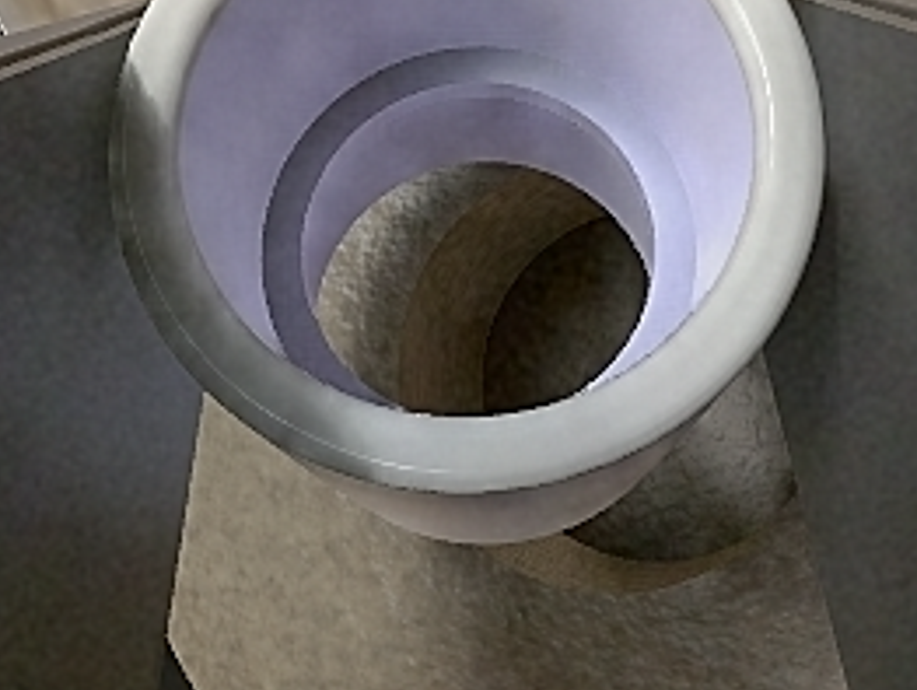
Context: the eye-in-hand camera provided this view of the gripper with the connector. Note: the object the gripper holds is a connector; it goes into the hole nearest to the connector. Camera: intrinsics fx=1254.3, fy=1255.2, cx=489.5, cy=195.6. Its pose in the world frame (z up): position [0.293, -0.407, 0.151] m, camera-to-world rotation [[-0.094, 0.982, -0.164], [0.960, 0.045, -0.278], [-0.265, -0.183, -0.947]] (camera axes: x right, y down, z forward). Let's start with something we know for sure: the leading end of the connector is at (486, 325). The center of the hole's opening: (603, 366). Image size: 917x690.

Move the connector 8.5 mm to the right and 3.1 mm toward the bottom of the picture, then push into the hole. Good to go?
Not yet. Swing the connector's tail end 14° to the left and 7° toward the bottom of the picture, pivoting on its leading end. Then make that move, and guide it straight in.
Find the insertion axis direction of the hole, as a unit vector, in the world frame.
[0.00, 0.00, -1.00]
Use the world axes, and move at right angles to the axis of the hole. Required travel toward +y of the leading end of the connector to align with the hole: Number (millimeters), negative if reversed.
8.8
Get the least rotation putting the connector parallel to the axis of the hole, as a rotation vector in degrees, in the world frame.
[13, 9, 0]
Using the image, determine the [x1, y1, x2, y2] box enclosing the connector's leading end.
[277, 129, 698, 544]
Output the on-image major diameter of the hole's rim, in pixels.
440
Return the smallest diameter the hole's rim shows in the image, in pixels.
430
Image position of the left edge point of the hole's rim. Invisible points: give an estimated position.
(397, 369)
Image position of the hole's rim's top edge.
(599, 153)
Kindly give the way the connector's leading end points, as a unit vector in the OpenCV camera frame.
[0.02, 0.31, 0.95]
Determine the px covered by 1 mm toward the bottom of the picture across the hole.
12.5
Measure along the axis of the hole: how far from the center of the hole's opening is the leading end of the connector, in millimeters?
Can't tell exactly from nearly end-on: about 0 to 10 mm. A side view would settle it.
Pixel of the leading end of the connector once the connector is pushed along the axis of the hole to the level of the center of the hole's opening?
(501, 330)
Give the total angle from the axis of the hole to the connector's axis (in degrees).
16
